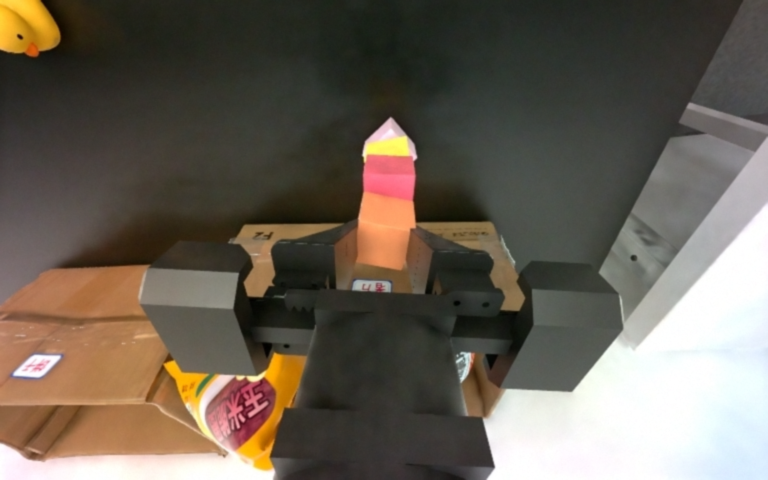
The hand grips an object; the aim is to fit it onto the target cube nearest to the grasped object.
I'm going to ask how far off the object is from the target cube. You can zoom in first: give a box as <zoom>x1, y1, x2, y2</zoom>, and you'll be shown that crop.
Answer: <zoom>320, 130, 450, 260</zoom>
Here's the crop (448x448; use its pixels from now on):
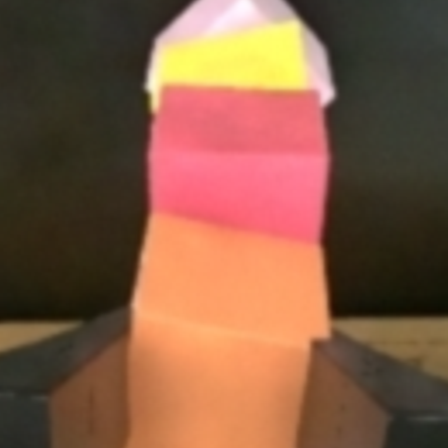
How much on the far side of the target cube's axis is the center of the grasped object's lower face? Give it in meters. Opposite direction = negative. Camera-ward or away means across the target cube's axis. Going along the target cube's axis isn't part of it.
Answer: 0.013
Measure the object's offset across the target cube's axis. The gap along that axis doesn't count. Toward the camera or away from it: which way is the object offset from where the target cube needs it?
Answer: Away
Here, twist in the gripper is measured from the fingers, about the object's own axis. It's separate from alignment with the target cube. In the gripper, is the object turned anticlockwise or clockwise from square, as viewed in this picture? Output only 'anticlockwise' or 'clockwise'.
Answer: clockwise
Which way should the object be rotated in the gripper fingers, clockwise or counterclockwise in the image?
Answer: Counterclockwise
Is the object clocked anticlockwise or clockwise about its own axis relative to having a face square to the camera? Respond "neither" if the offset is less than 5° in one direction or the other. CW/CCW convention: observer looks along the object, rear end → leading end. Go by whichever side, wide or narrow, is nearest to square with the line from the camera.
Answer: clockwise
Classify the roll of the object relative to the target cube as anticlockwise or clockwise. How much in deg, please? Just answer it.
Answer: clockwise, 11°
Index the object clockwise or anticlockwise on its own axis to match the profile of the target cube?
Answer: anticlockwise
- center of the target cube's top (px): (236, 236)
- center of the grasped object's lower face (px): (218, 295)
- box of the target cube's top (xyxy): [148, 150, 331, 313]
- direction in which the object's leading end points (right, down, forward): [0.03, -0.65, 0.76]
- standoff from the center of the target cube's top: 0.002 m
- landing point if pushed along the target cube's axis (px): (219, 290)
